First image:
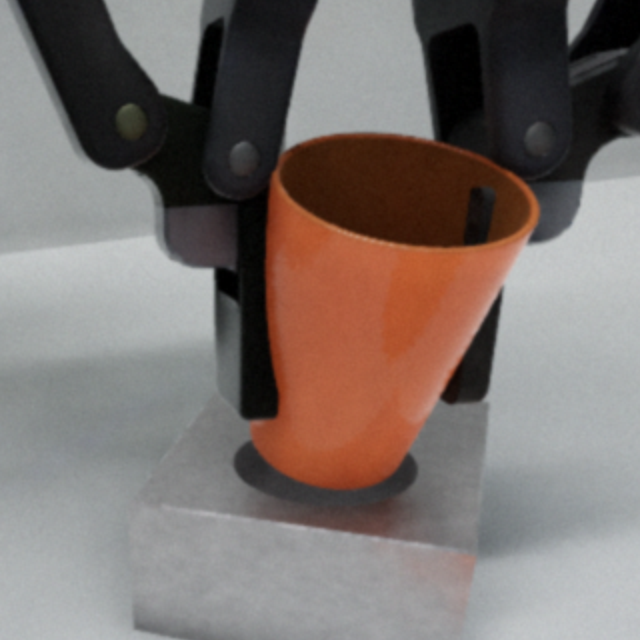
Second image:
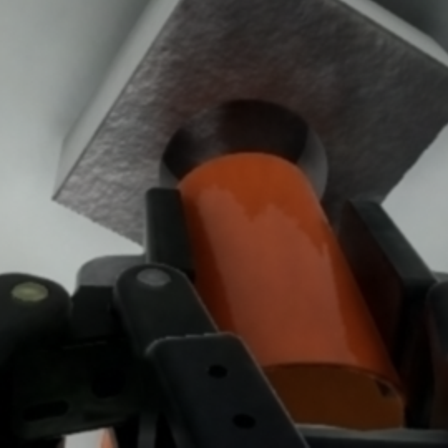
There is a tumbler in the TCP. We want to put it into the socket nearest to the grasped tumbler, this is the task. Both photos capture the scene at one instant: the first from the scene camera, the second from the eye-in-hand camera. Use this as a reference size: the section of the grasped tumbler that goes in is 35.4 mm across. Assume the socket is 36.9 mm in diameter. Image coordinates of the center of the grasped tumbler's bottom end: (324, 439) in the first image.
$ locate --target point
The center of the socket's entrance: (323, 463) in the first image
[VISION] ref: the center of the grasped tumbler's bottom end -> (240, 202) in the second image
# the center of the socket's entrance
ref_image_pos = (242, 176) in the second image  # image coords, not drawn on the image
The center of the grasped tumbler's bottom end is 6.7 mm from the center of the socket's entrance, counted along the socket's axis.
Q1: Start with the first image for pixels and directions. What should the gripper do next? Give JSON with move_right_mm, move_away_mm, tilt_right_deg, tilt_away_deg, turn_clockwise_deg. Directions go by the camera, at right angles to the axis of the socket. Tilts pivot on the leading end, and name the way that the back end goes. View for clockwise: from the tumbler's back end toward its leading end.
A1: {"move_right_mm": 0.1, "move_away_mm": 2.9, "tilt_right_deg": -10, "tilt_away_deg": 14, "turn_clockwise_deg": 0}
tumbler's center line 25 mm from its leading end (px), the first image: (357, 334)
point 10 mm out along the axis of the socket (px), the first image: (327, 418)
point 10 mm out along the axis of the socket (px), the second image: (248, 199)
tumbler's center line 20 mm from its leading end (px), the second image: (255, 276)
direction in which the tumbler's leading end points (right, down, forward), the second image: [-0.05, -0.66, 0.75]
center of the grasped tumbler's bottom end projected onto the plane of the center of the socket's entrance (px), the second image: (236, 187)
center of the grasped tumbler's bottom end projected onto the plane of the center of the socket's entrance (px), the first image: (322, 469)
